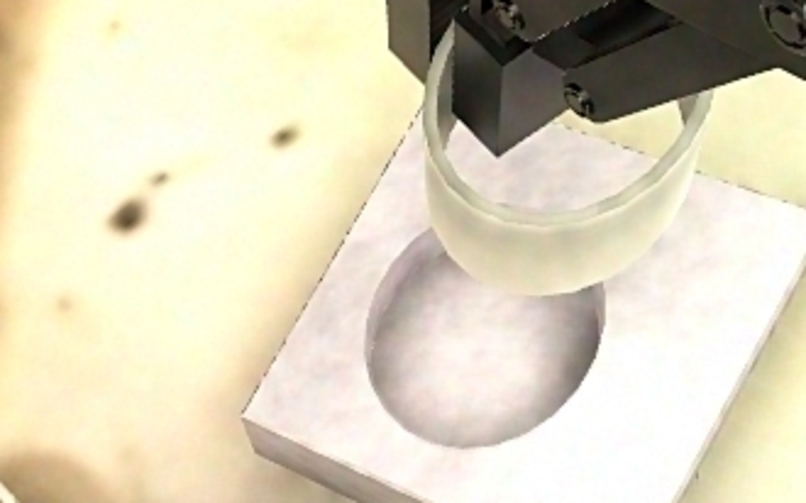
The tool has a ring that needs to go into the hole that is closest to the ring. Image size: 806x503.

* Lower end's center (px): (558, 161)
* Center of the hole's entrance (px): (482, 323)
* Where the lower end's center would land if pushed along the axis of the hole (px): (547, 275)
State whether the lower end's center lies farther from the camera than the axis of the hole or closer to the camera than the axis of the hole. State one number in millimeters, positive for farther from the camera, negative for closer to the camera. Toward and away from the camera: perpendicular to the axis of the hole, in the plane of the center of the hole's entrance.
7.1
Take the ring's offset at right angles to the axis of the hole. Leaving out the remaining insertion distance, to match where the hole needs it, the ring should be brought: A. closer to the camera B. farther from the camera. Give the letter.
A
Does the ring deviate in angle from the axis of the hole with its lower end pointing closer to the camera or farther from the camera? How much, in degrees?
0 degrees
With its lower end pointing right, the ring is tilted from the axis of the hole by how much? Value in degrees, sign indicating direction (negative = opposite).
0
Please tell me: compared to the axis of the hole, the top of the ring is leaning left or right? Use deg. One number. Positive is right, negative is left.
0
